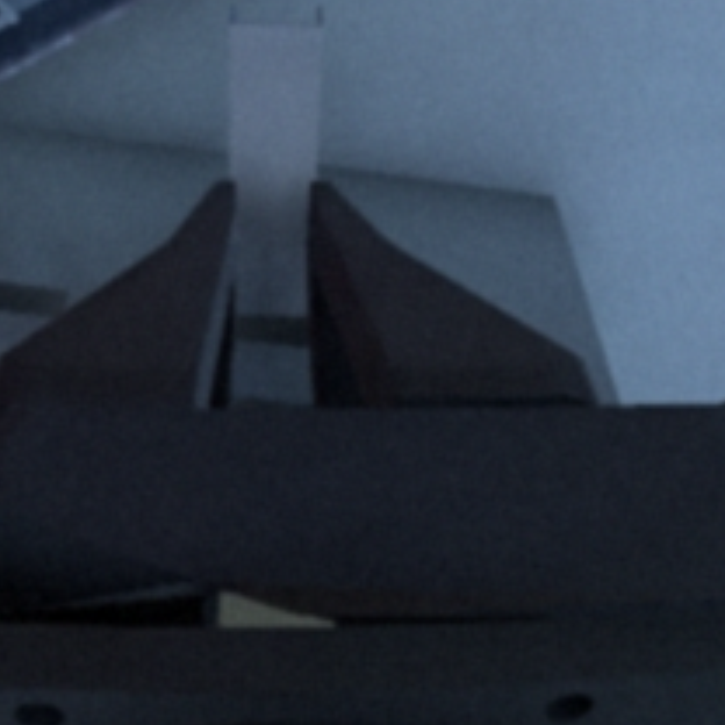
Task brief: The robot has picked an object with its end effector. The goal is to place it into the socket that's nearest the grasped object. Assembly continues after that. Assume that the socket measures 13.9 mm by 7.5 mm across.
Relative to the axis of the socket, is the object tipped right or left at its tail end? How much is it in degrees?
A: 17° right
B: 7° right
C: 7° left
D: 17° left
C

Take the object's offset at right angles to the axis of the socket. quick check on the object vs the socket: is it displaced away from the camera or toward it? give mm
away from the camera, 1.8 mm

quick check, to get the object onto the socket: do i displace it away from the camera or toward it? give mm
toward the camera, 1.8 mm

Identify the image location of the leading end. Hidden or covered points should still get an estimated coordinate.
(270, 303)

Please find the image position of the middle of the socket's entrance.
(267, 328)

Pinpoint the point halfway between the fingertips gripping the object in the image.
(271, 216)

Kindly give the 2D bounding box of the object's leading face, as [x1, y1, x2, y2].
[230, 290, 309, 316]

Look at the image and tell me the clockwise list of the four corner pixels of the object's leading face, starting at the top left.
(231, 290), (309, 291), (309, 316), (230, 314)

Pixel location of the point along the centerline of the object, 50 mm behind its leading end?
(276, 22)

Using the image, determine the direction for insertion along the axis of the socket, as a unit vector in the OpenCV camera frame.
[-0.16, 0.80, 0.58]

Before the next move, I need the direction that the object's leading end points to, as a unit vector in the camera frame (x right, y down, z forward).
[-0.04, 0.80, 0.59]

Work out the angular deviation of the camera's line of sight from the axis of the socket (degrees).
51°

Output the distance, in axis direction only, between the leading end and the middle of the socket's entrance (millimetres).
3.9 mm

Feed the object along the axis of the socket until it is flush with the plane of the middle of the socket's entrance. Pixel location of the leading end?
(266, 321)
